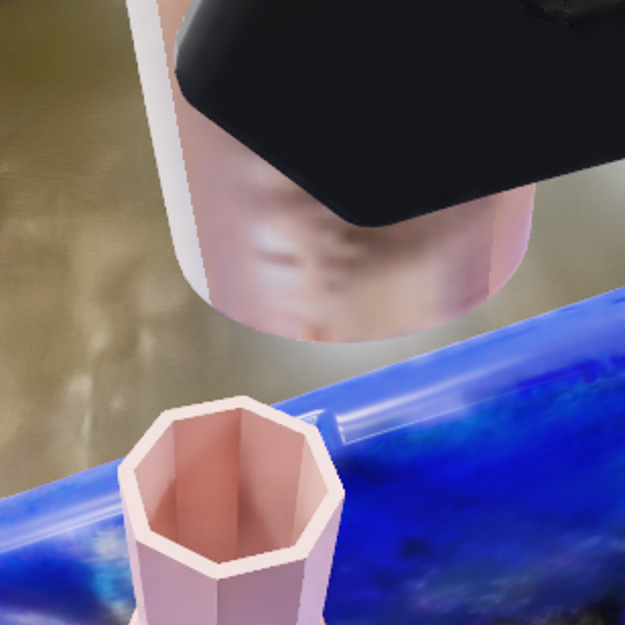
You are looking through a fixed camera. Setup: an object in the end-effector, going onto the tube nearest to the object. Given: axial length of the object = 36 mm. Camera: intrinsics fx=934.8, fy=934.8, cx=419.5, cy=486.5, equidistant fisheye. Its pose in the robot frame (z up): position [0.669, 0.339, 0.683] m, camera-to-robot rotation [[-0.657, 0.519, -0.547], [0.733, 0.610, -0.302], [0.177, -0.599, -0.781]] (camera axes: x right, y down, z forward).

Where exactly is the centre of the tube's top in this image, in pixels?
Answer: (230, 480)
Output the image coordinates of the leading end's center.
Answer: (352, 226)
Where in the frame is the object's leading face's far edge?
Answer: (356, 134)
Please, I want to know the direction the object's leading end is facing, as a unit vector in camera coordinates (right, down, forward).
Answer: [-0.01, 0.60, 0.80]
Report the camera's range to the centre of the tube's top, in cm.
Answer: 8.5 cm
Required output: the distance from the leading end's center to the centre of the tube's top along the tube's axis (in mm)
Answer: 26.1
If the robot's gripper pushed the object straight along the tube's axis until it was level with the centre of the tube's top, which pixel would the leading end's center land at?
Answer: (317, 449)
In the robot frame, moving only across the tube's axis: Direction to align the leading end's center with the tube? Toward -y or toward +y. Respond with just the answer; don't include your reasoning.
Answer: -y
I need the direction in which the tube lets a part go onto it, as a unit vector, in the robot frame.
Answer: [0.00, 0.00, -1.00]
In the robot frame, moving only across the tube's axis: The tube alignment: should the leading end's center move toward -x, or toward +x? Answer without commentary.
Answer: +x
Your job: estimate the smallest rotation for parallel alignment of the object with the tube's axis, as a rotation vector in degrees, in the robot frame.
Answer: [-7, -7, 0]
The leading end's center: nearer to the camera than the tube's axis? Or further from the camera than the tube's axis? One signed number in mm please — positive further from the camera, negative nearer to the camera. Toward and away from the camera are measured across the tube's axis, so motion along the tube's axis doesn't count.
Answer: +4.6
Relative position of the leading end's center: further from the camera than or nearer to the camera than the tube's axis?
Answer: further
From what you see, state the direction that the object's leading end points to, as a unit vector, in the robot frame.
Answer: [-0.12, 0.12, -0.99]
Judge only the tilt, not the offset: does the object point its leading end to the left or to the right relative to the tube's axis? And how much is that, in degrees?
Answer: 10° right
